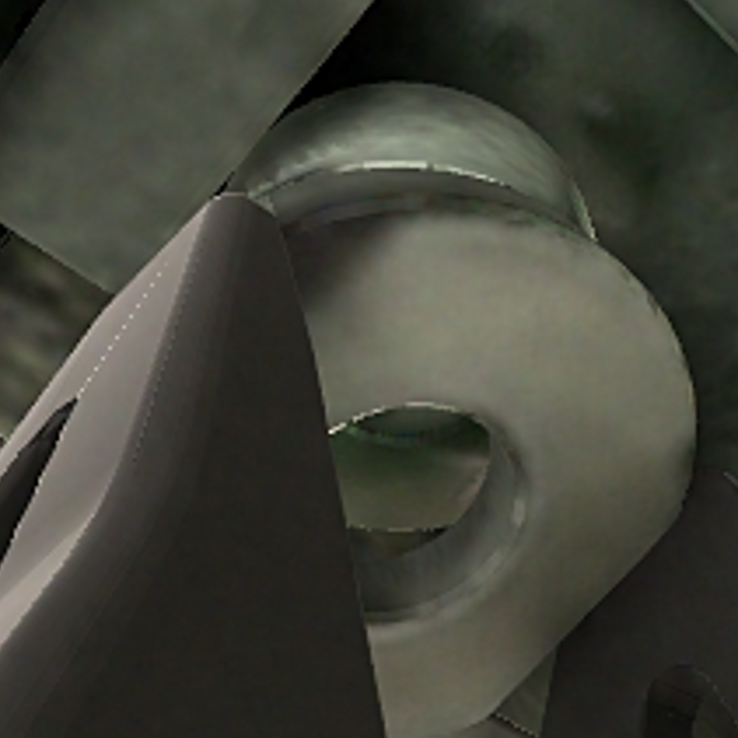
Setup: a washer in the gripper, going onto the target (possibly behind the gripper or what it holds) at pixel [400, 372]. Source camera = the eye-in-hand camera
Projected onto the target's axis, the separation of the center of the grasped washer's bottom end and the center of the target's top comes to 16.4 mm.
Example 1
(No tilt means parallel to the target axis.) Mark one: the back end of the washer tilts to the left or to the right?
right

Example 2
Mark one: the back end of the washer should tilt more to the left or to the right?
left

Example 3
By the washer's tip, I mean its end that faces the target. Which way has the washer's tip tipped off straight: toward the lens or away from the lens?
Away from the lens, by 7°.

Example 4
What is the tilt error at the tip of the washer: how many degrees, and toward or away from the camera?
7° away from the camera

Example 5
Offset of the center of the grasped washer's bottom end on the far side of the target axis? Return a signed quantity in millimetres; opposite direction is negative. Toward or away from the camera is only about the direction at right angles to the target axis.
-2.8

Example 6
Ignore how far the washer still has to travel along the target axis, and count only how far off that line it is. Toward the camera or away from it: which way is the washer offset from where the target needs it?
Toward

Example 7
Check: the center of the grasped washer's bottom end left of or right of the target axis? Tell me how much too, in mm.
1.4 mm left
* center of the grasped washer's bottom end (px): (378, 464)
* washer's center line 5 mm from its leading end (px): (393, 501)
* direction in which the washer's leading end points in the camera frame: [-0.30, -0.45, 0.84]
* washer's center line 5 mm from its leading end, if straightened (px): (375, 509)
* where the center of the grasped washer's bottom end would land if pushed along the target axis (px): (386, 345)
